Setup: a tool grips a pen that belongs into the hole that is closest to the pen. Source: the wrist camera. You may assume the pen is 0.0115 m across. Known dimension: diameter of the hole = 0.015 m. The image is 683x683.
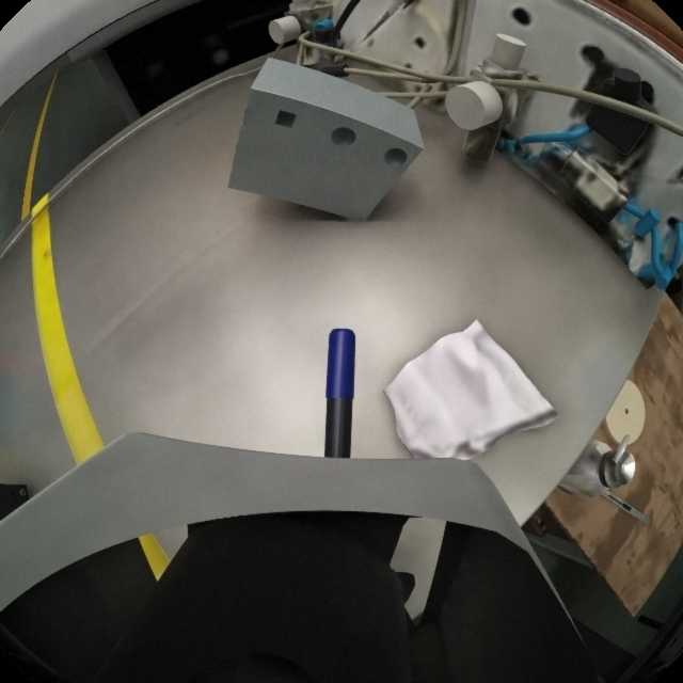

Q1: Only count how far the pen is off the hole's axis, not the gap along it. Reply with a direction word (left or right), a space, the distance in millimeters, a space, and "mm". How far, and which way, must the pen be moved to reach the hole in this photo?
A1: left 2 mm
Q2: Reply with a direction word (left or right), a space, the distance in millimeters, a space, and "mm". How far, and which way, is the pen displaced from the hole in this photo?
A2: right 2 mm
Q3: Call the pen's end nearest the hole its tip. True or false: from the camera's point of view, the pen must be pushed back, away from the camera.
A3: False
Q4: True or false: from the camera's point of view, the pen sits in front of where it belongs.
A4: False
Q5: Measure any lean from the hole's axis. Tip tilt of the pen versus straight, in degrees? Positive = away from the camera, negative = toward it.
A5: -7.4°
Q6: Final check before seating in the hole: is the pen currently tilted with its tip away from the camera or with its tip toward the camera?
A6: It is tilted with its tip 7.4° toward the camera.
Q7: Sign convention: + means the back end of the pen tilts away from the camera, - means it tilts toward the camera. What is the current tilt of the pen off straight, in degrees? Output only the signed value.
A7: +7.4
